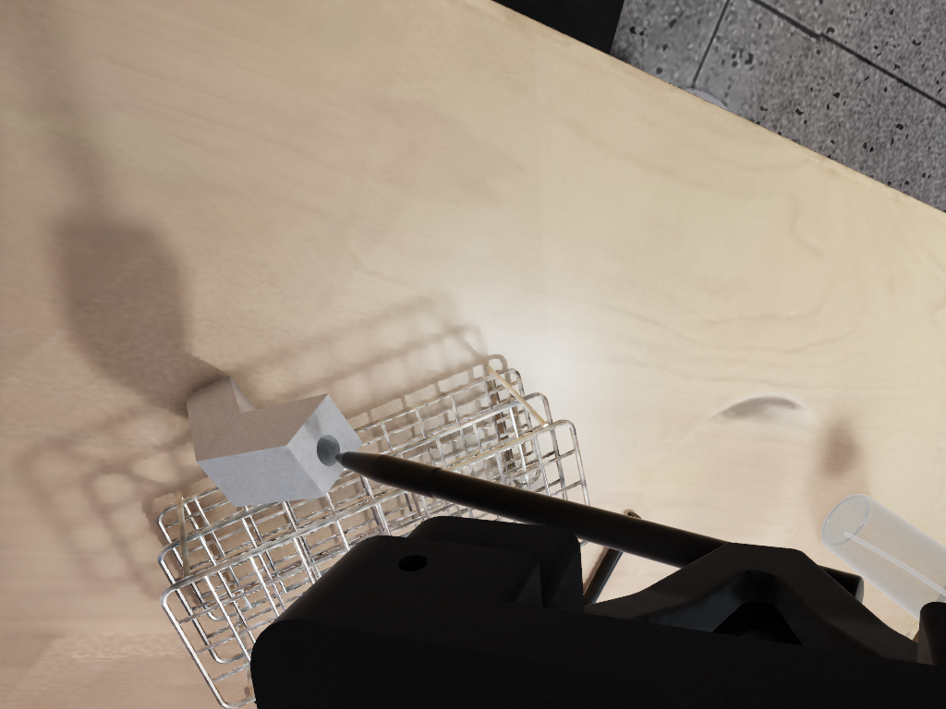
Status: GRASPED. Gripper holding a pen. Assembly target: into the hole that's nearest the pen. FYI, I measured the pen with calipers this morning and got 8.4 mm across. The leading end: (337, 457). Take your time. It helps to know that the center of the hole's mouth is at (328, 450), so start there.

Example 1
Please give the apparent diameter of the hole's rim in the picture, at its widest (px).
32

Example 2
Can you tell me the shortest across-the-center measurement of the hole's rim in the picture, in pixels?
23

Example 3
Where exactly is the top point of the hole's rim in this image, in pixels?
(326, 434)

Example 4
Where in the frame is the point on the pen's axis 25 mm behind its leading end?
(395, 472)

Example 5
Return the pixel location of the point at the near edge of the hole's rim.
(316, 452)

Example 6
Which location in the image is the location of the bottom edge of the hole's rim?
(330, 466)

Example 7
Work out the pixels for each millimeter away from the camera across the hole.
2.5

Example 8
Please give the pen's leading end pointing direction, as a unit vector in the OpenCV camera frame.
[-0.76, -0.09, 0.64]

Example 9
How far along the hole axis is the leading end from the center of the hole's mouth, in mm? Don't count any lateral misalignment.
4.1 mm

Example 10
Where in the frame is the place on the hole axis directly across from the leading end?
(338, 448)

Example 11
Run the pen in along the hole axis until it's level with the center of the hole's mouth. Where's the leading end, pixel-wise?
(327, 458)

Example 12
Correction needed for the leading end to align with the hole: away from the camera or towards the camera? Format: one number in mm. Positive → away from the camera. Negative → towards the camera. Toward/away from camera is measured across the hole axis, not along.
+0.9

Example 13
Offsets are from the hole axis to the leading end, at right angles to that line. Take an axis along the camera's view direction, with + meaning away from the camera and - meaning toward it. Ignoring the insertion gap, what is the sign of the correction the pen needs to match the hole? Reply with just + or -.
+

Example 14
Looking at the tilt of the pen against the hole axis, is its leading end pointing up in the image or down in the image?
up

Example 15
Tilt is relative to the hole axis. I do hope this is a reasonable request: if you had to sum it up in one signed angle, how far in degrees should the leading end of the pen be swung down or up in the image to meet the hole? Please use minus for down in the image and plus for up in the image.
-15.9°

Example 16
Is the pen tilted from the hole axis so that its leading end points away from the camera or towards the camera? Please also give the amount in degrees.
4.8° away

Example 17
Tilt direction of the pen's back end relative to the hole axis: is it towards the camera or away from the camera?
towards
